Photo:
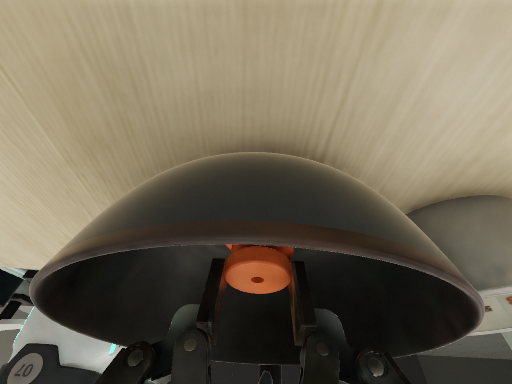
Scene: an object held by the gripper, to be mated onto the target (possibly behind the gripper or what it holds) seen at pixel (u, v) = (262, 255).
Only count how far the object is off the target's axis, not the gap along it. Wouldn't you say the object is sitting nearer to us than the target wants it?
No
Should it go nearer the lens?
Yes
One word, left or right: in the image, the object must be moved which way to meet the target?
right
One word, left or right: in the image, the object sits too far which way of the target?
left
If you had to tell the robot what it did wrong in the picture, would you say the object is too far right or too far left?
I'd say it's too far left.
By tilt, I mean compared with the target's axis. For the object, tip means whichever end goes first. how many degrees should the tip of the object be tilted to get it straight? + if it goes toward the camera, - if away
+4°
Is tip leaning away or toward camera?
away
